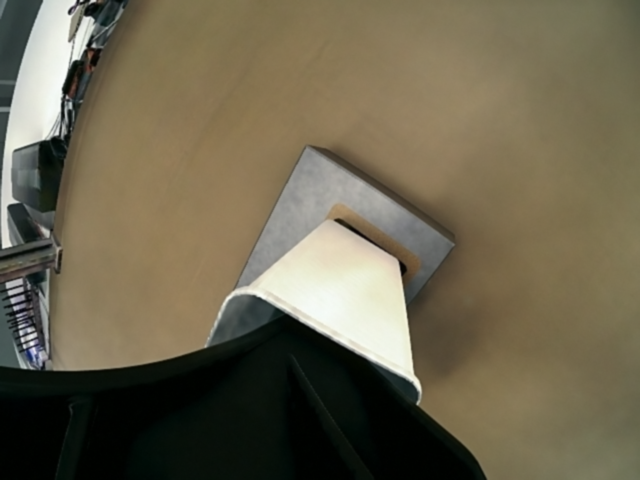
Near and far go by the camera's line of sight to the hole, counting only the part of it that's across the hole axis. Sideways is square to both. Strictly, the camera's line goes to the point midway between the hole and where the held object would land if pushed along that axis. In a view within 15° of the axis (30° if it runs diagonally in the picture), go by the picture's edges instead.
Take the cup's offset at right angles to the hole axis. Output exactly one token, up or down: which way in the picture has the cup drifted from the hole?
up
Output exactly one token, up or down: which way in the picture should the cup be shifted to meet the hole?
down
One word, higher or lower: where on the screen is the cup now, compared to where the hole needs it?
higher
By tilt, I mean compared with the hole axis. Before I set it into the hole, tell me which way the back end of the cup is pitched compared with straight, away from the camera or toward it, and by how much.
Toward the camera by 3°
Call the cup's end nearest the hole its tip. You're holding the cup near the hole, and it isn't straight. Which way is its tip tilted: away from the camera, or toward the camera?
away
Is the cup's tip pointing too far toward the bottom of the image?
No
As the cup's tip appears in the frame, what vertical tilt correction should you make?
Tip tilted down
